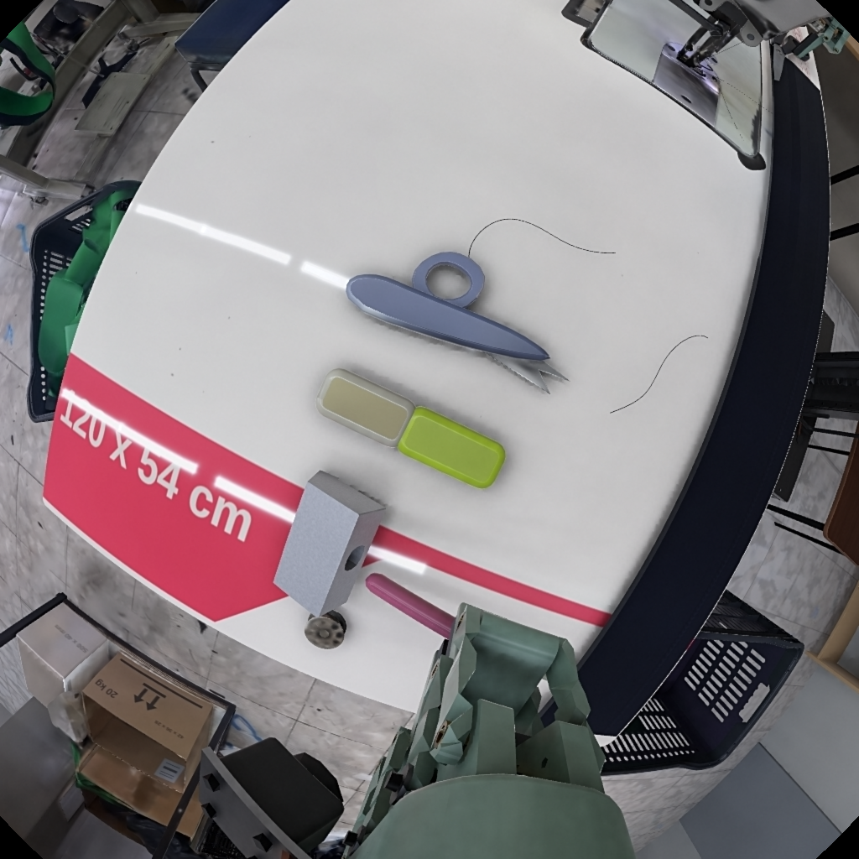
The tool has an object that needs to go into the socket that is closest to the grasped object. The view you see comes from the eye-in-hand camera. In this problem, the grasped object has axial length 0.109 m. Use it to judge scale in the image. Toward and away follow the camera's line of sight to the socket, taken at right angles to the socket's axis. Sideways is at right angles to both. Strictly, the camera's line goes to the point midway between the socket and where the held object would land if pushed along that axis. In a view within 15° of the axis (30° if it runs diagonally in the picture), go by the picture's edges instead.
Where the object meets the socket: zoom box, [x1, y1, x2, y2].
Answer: [300, 480, 460, 640]
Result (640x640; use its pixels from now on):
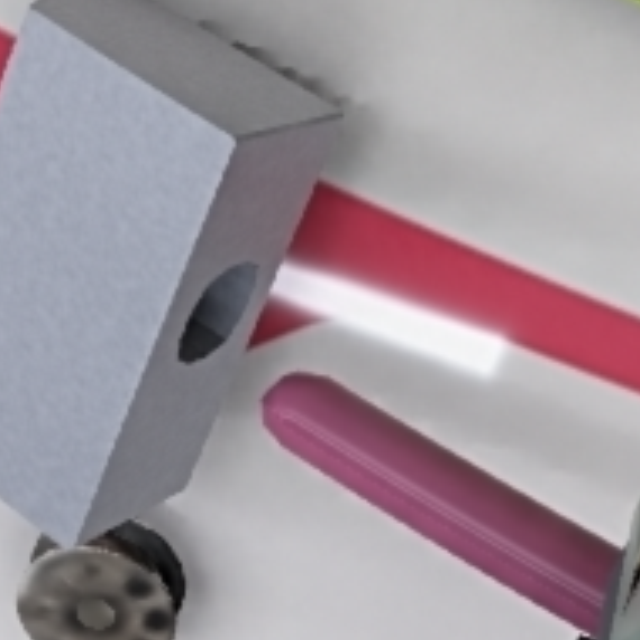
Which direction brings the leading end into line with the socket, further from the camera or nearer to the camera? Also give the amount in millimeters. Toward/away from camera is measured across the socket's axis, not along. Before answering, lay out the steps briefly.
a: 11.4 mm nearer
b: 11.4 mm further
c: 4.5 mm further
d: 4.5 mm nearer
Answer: Leading end at [273, 389], socket at [218, 313]
Gap along the axis ≈ 13.4 mm
Pushed straight in, it lands at [188, 333]
Its miss has a component of 13.1 px nearer to the camera
Scale that way ≈ 2.89 px/mm
Offset = 13.1 / 2.89 = 4.5 mm
Answer: c
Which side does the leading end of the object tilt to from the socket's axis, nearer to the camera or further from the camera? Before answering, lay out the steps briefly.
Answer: If it were straight, the object would be seen about 72° from end-on
It's seen about 65° from end-on
Its back end leans 72 - 65 = 7° nearer to the camera, so its leading end points further from the camera
Answer: Further
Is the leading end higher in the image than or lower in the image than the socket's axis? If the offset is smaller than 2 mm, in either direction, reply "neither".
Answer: Lower
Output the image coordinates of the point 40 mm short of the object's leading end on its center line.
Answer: [543, 555]
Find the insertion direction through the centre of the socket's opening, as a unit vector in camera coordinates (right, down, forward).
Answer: [-0.84, -0.40, 0.36]
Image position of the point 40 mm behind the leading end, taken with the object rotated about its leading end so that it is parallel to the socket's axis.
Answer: [550, 560]
